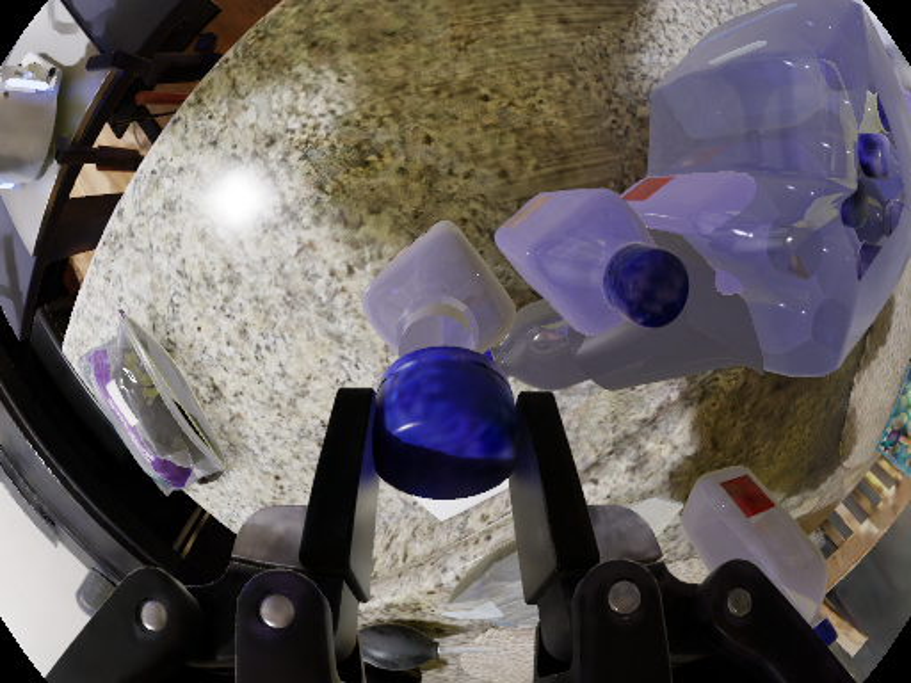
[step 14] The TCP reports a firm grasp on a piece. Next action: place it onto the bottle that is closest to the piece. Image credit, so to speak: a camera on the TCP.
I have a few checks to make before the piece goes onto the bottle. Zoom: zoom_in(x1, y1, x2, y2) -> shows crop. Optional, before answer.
zoom_in(280, 150, 630, 500)
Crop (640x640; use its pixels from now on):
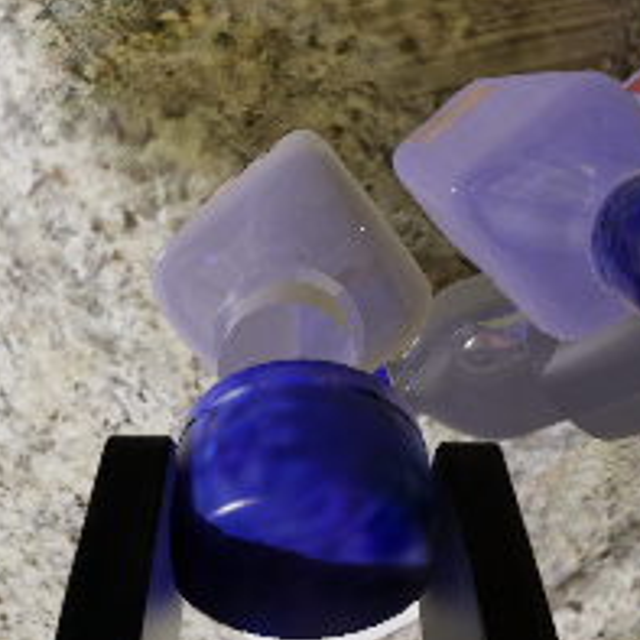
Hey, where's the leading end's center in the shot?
(301, 457)
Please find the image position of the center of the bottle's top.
(288, 370)
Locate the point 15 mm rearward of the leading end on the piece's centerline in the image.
(302, 553)
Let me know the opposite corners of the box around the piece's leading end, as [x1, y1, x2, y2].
[178, 359, 424, 533]
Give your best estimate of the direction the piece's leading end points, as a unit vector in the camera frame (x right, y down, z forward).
[-0.03, -0.59, 0.81]
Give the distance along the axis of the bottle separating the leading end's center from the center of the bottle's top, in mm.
42.3 mm
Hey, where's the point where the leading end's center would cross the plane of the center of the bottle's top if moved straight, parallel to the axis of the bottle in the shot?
(298, 339)
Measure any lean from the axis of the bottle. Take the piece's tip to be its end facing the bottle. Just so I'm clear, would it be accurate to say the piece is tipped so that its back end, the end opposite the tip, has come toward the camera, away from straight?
No
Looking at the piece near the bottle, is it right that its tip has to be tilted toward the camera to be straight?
No
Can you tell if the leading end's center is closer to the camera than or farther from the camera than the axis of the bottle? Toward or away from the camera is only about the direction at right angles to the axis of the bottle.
closer
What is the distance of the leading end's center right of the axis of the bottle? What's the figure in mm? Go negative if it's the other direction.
1.9
